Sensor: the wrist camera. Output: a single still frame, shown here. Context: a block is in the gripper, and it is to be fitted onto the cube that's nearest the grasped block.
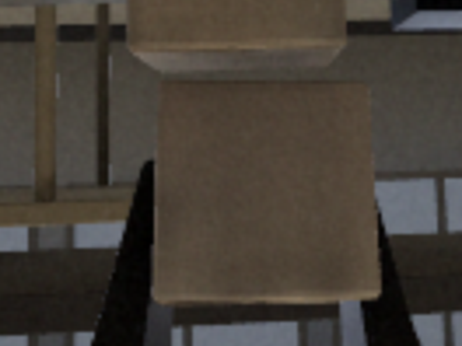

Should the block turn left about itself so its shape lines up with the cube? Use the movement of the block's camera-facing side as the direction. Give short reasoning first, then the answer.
Across its leading end, its midline runs from x=160, y=104 to x=349, y=106
Matched to the cube, that would run from x=160, y=106 to x=351, y=105
So it's rolled about 5° right
=> Yes
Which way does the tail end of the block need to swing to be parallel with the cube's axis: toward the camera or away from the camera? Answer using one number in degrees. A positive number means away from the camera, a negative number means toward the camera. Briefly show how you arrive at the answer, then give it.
If it were straight, the block would be seen about 87° from end-on
It's seen about 76° from end-on
Its tail end leans 87 - 76 = 11° toward the camera, so its leading end points away from the camera
=> 11
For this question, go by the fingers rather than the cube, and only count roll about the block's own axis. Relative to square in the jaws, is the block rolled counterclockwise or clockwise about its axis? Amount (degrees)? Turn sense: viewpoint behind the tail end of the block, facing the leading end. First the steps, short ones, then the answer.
Across its leading end, its midline runs from x=160, y=104 to x=349, y=106
Square in the fingers, that would run from x=160, y=106 to x=351, y=104
So it's rolled about 6° clockwise
=> Clockwise, 6 deg
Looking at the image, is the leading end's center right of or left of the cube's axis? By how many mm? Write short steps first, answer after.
Leading end at x=256, y=105, cube at x=240, y=62
Gap along the axis ≈ 6.4 mm
Pushed straight on, it lands at x=255, y=64
Its miss has a component of 14.6 px right
Scale that way ≈ 6.6 px/mm
Offset = 14.6 / 6.6 = 2.2 mm
=> Right, 2.2 mm
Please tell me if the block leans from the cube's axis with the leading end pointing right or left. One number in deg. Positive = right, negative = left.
1
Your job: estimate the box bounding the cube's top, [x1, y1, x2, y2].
[125, 46, 350, 74]
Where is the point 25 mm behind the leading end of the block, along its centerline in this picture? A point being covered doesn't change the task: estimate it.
x=257, y=274
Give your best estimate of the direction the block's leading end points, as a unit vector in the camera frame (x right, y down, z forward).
[-0.02, -0.95, 0.31]
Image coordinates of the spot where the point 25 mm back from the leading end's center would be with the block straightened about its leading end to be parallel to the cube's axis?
x=261, y=272
